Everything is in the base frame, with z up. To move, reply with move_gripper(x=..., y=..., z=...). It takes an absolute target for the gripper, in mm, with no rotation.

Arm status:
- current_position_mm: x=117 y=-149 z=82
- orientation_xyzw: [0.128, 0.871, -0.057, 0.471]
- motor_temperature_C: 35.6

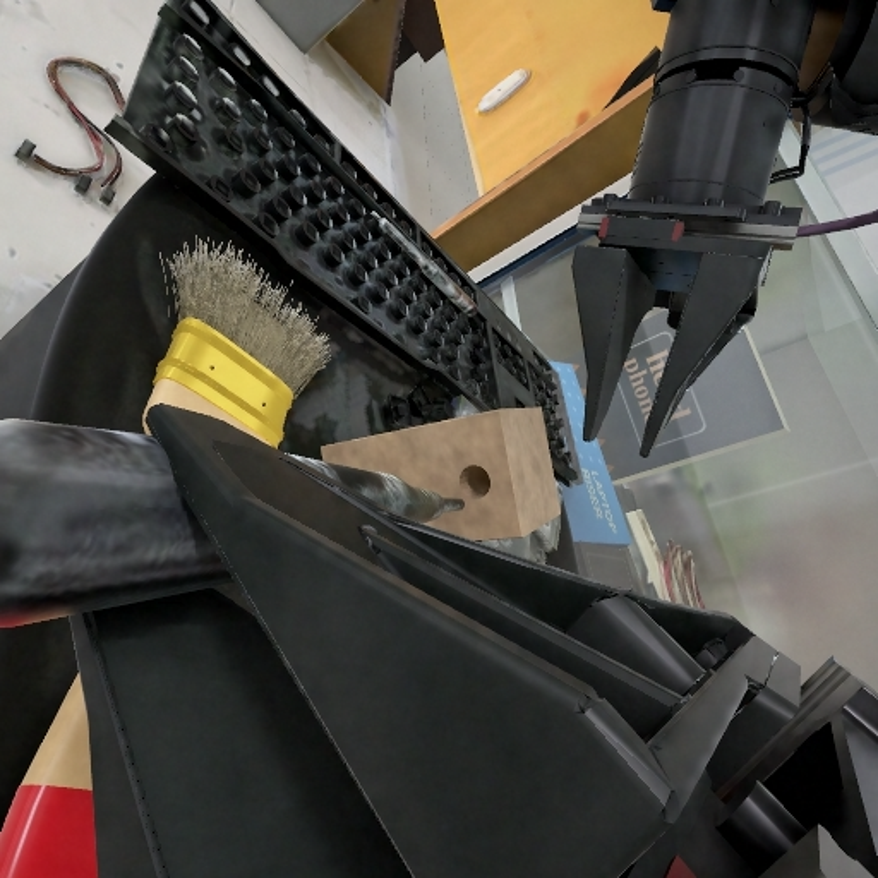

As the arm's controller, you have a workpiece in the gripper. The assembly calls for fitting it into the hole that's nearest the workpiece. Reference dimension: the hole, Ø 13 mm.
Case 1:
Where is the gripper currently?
x=117 y=-149 z=82
